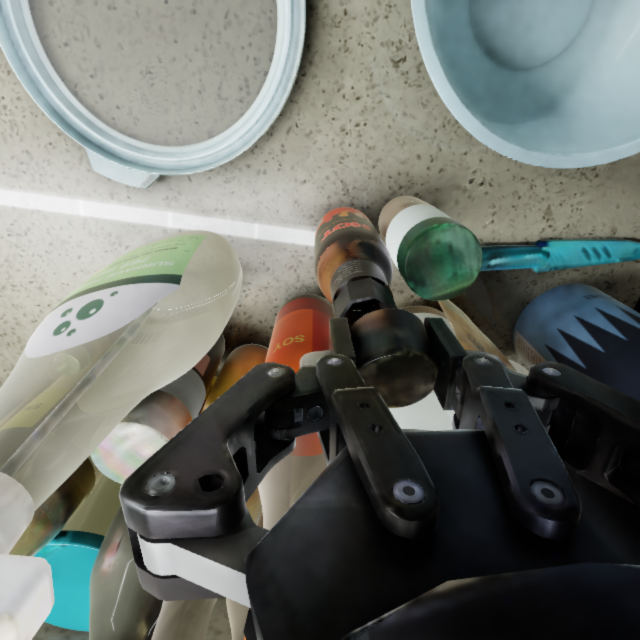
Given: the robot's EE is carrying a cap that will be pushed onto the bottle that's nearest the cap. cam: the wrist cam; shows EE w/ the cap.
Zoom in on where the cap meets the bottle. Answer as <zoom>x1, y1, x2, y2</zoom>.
<zoom>310, 230, 470, 390</zoom>
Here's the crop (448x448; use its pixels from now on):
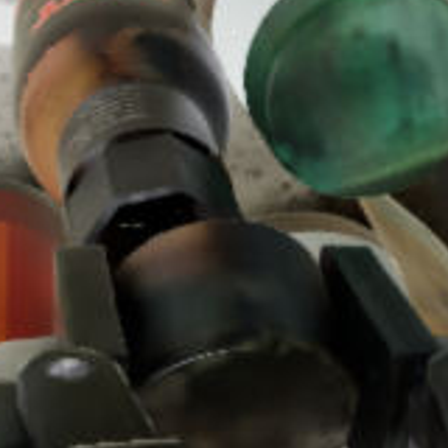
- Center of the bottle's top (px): (164, 265)
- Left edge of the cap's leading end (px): (104, 327)
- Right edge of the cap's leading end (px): (323, 277)
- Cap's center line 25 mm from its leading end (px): (237, 430)
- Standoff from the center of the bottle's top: 5.3 mm
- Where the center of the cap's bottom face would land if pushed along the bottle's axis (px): (207, 287)
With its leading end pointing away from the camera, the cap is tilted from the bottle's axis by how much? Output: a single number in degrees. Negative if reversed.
-14.8
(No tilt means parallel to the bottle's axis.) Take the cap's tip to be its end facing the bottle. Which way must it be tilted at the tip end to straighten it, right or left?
left
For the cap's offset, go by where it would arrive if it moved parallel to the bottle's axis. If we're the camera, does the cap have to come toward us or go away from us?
toward us
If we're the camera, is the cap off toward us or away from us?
away from us
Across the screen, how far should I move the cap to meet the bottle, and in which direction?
5.3 mm to the left
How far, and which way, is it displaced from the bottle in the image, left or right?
5.3 mm right
